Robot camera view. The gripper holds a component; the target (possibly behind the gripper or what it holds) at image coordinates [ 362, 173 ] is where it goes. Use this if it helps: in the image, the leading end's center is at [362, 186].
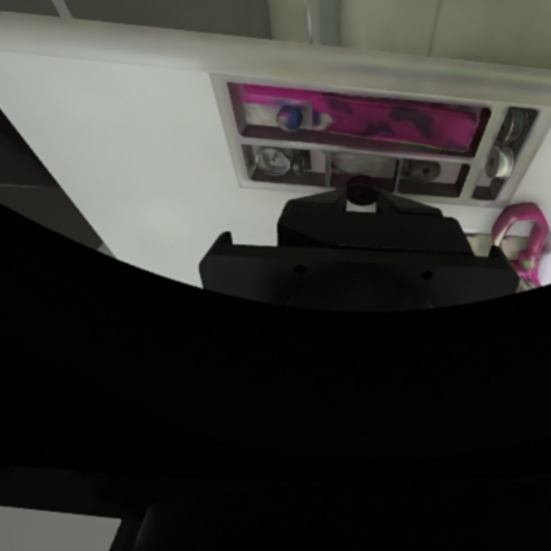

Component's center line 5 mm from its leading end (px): [362, 191]
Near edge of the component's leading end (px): [363, 174]
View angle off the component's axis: 47°
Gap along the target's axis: 3.6 mm
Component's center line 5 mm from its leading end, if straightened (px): [362, 191]
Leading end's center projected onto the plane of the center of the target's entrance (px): [363, 182]
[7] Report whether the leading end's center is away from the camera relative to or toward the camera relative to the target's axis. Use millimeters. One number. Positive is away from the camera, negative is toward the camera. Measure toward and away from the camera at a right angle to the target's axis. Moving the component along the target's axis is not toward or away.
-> 7.7
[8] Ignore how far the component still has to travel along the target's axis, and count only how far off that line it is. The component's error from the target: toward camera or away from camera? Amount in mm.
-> Away from camera, 7.7 mm.
